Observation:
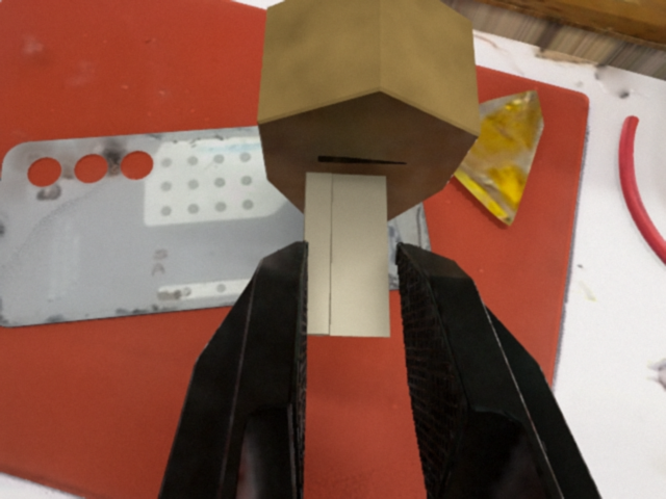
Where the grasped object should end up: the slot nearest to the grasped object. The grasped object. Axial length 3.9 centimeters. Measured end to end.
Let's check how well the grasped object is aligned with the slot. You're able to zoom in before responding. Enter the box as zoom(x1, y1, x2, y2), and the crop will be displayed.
zoom(220, 120, 520, 420)
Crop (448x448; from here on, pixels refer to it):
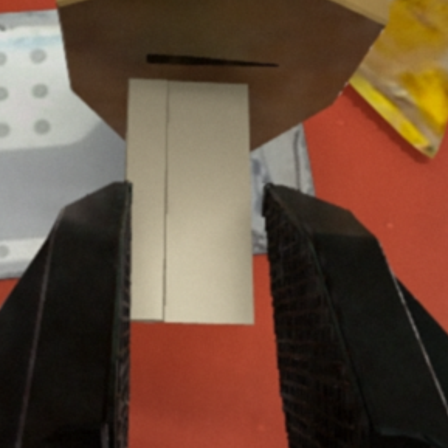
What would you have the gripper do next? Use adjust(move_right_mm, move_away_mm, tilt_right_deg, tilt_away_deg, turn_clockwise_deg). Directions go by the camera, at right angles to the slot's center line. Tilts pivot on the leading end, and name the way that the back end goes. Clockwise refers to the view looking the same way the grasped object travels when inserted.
adjust(3.9, -3.2, -1, 2, 0)
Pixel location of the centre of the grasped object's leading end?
(188, 82)
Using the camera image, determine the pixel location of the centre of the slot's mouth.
(212, 62)
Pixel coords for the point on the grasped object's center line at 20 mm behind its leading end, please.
(187, 198)
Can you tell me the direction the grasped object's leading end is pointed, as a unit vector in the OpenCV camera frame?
[0.02, -0.94, 0.33]
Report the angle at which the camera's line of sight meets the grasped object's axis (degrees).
61°
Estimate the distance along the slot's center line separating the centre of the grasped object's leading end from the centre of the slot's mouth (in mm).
1.9 mm
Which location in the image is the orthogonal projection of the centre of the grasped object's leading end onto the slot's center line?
(212, 73)
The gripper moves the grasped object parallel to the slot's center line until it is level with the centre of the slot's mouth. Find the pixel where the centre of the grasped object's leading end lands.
(188, 71)
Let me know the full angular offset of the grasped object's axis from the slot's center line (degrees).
2°
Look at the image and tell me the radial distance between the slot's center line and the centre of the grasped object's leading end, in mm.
5.0 mm
